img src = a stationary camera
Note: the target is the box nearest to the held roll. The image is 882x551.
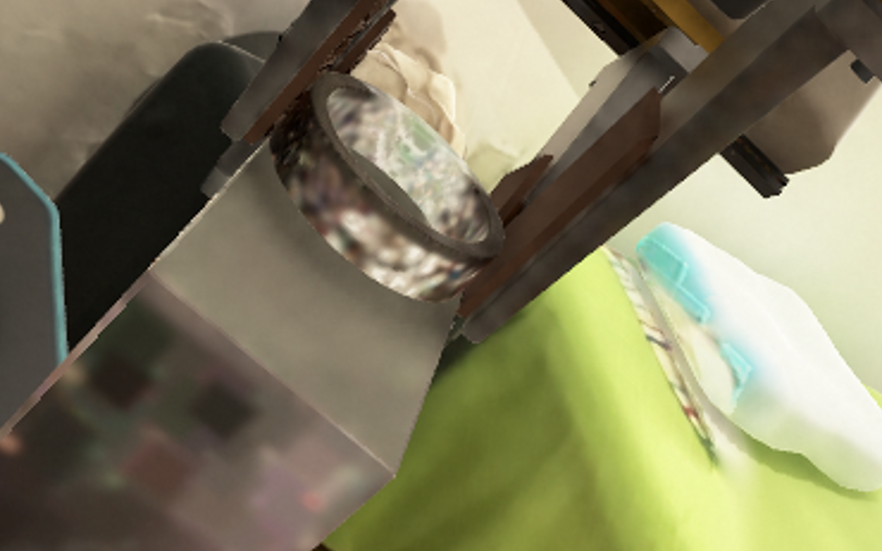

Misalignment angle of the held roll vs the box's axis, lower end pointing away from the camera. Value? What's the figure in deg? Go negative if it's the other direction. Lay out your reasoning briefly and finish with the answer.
Lower end at x=369, y=208
10 mm back along its center line: x=405, y=170
If it were straight, that would be at x=405, y=171
The difference has a component of 0.3 px farther from the camera
At about 2.1 px/mm, that's 0.3 / 2.1 = 0.1 mm
Its back end leans asin(0.1 / 10) = 1° that way, so its lower end points closer to the camera
Final answer: -1

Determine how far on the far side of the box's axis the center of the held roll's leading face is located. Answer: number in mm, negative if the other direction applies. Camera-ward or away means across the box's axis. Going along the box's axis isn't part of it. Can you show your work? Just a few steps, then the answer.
Lower end at x=369, y=208, box at x=356, y=241
Gap along the axis ≈ 3.6 mm
Pushed straight on, it lands at x=356, y=221
Its miss has a component of 14.0 px farther from the camera
Scale that way ≈ 2.41 px/mm
Offset = 14.0 / 2.41 = 5.8 mm
Final answer: +5.8

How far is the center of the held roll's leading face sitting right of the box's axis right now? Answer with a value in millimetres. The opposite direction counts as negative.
-2.6
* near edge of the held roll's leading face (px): x=330, y=246
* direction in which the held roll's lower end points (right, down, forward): [-0.68, 0.66, 0.31]
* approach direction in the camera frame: [-0.69, 0.64, 0.32]
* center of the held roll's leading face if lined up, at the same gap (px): x=370, y=228
